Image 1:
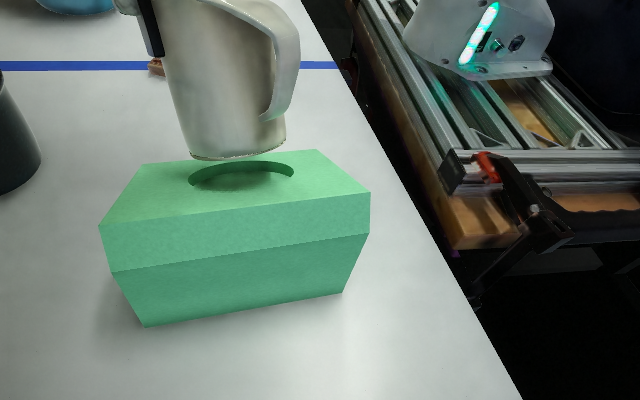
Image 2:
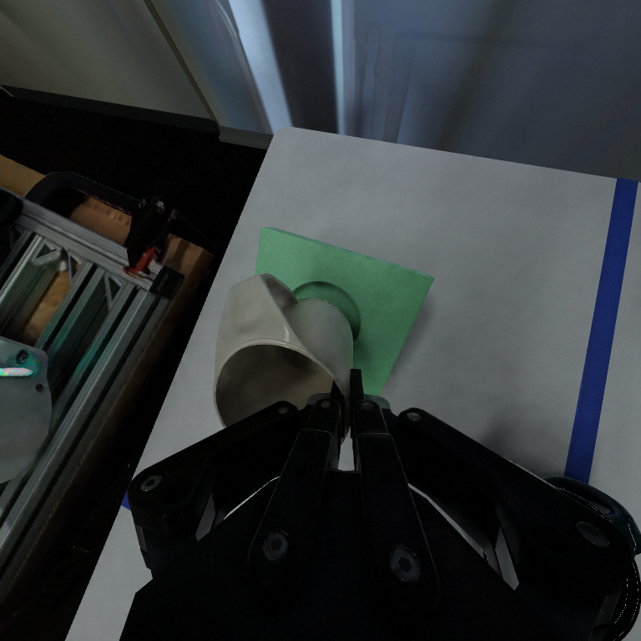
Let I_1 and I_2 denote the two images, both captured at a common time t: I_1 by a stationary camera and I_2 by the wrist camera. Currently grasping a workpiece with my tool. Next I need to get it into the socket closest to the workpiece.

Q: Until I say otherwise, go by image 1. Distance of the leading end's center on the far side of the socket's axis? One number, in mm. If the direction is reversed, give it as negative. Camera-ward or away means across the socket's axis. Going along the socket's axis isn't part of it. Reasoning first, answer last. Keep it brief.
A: Image 1: leading end at (239, 145), socket at (242, 173)
Image 2: leading end at (311, 335), socket at (320, 321)
Let g be the gap along the axis, d the offset away from image 1's camera, and s the offset to the right in image 1
s ≈ 0.1 mm
In image 1 it looks 22.6 mm out along the axis: 0.96 g + 0.28 d = 22.6
In image 2 it looks 15.7 mm out along the axis: 0.42 g + 0.86 d + 0.27 s = 15.7
Solving: g = 21.3 mm, d = 7.8 mm
Answer: +7.8

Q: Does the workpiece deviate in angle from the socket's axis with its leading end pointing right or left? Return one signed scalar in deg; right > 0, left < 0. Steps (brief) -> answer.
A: Leading end at (239, 145)
50 mm back along its center line: (225, 80)
If it were straight, that would be at (232, 79)
The difference has a component of 6.6 px left
At about 1.37 px/mm, that's 6.6 / 1.37 = 4.8 mm
Its tail end leans asin(4.8 / 50) = 6° that way, so its leading end points right
Answer: +6

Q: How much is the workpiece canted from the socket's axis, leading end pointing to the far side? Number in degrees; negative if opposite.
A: +2
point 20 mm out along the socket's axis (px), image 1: (239, 149)
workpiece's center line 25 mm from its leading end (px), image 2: (306, 347)
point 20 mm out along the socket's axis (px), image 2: (314, 328)
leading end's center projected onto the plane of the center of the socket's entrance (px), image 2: (317, 327)
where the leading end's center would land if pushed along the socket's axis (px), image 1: (242, 171)

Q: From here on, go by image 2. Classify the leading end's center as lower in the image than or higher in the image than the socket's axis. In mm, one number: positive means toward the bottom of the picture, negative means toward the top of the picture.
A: +7.3

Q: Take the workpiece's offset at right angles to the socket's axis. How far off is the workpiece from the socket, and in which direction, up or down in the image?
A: 7.3 mm down
